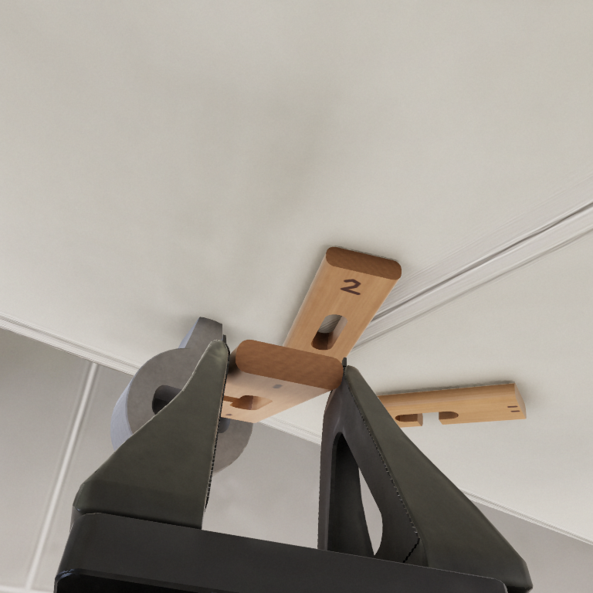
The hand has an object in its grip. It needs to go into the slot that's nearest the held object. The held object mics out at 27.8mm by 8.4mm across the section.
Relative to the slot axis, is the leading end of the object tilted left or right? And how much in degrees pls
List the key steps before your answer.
Leading end at (227, 406)
50 mm back along its center line: (255, 388)
If it were straight, that would be at (281, 357)
The difference has a component of 24.0 px left
At about 2.98 px/mm, that's 24.0 / 2.98 = 8.1 mm
Its back end leans asin(8.1 / 50) = 9° that way, so its leading end points right
Answer: 9° right
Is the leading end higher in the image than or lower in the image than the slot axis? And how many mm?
4.8 mm lower
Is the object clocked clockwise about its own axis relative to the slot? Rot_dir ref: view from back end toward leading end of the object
no
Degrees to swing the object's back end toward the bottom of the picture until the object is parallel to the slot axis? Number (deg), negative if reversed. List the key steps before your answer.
Leading end at (227, 406)
50 mm back along its center line: (255, 388)
If it were straight, that would be at (281, 357)
The difference has a component of 32.7 px toward the bottom of the picture
At about 2.97 px/mm, that's 32.7 / 2.97 = 11.0 mm
Its back end leans asin(11.0 / 50) = 13° that way, so its leading end points toward the top of the picture
Answer: -13
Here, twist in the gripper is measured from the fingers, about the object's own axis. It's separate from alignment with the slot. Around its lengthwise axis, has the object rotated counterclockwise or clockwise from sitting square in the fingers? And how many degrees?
0°
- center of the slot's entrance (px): (192, 409)
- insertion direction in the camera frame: [-0.43, 0.44, 0.79]
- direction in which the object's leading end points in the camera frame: [-0.27, 0.27, 0.93]
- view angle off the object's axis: 12°
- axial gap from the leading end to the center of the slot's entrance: 21.4 mm
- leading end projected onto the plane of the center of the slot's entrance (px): (209, 423)
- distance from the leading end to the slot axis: 8.7 mm
